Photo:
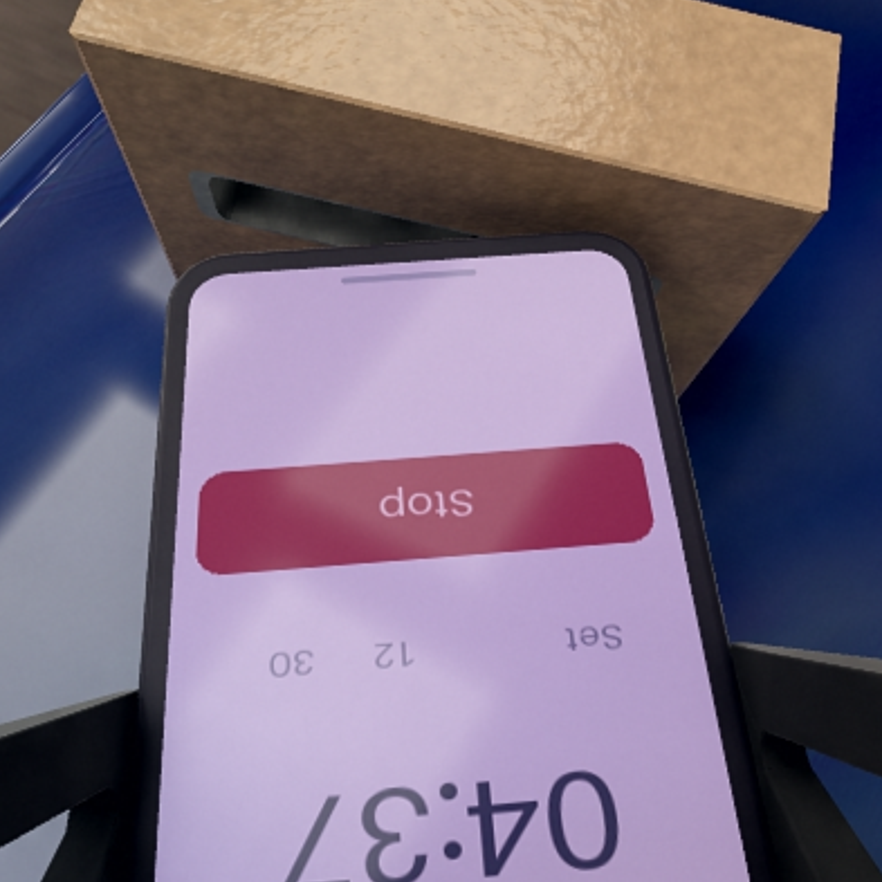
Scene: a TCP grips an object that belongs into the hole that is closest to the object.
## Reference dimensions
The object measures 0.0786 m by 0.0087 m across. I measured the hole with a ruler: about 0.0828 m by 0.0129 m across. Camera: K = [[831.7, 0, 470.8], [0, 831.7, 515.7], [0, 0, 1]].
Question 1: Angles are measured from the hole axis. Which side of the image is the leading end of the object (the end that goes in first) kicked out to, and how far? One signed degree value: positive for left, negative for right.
14°

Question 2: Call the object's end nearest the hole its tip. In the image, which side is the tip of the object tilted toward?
Left

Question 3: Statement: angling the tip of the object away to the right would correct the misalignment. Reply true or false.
true

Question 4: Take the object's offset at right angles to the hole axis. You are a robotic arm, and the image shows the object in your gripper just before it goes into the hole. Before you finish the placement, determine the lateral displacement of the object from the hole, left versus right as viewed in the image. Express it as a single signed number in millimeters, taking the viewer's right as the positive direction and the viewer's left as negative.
-2.7 mm

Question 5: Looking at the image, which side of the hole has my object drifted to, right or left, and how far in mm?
Left, 2.7 mm

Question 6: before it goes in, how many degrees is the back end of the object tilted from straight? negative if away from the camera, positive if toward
+9°

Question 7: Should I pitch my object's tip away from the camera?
No.

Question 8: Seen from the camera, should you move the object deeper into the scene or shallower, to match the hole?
Deeper

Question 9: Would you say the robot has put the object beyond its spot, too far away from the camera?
No

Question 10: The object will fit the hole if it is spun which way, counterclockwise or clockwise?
clockwise

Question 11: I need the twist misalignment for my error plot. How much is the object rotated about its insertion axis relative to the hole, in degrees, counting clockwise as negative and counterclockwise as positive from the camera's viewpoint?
6°

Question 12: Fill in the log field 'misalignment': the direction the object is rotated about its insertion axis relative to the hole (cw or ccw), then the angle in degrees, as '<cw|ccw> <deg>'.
ccw 6
